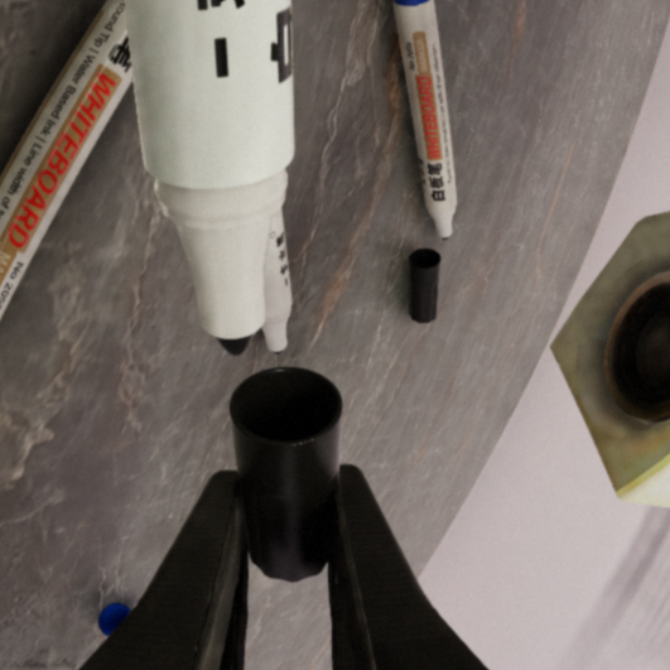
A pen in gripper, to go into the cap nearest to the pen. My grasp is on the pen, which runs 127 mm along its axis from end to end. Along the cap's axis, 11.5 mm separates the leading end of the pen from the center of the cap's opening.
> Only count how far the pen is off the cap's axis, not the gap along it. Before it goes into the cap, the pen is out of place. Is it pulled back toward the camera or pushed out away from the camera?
Pulled back
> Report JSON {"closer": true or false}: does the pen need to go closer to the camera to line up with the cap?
{"closer": false}
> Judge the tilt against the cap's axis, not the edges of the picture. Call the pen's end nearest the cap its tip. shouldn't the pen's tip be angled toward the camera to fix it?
yes
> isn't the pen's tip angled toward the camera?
no
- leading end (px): (236, 353)
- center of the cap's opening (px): (286, 403)
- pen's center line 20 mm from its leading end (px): (221, 191)
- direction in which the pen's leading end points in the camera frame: [0.03, 0.89, 0.46]
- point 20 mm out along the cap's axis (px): (281, 269)
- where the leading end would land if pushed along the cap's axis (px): (243, 425)
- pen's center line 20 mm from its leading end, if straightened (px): (222, 188)
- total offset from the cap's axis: 6.4 mm
